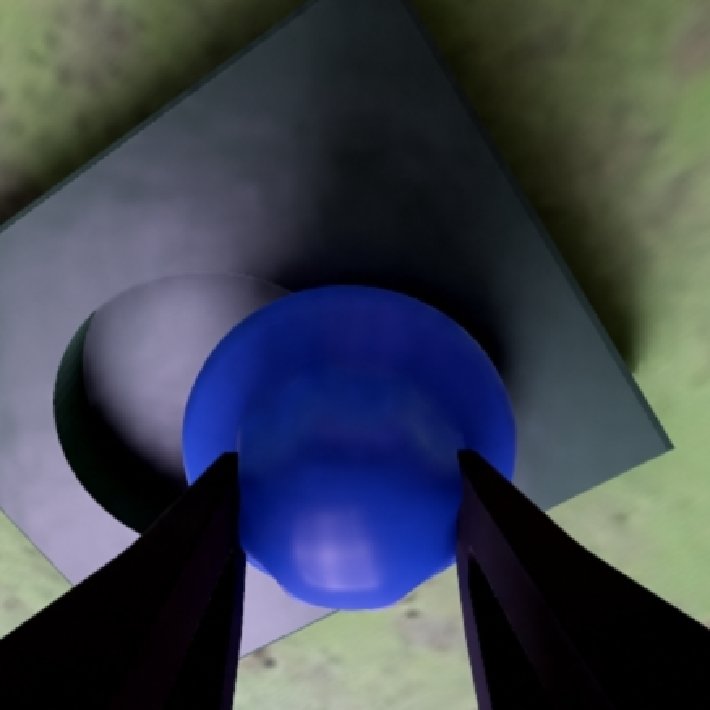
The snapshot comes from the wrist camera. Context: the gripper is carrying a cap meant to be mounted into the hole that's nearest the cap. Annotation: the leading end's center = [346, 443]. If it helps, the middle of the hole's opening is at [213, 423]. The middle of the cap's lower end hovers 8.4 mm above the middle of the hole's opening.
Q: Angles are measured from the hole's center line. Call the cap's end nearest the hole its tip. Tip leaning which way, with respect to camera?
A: Away from the camera.
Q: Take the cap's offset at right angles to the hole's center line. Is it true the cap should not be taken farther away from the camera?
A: No
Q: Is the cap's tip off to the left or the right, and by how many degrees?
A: The right, 1.6°
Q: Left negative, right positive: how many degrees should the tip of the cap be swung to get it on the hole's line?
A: -1.6°
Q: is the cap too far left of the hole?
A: no
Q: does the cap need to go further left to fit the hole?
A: yes
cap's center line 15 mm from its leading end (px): [347, 488]
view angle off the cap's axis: 26.6 deg
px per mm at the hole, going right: 5.4
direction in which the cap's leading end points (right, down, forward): [0.08, -0.25, 0.96]
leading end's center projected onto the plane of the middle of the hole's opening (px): [345, 418]
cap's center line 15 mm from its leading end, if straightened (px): [348, 496]
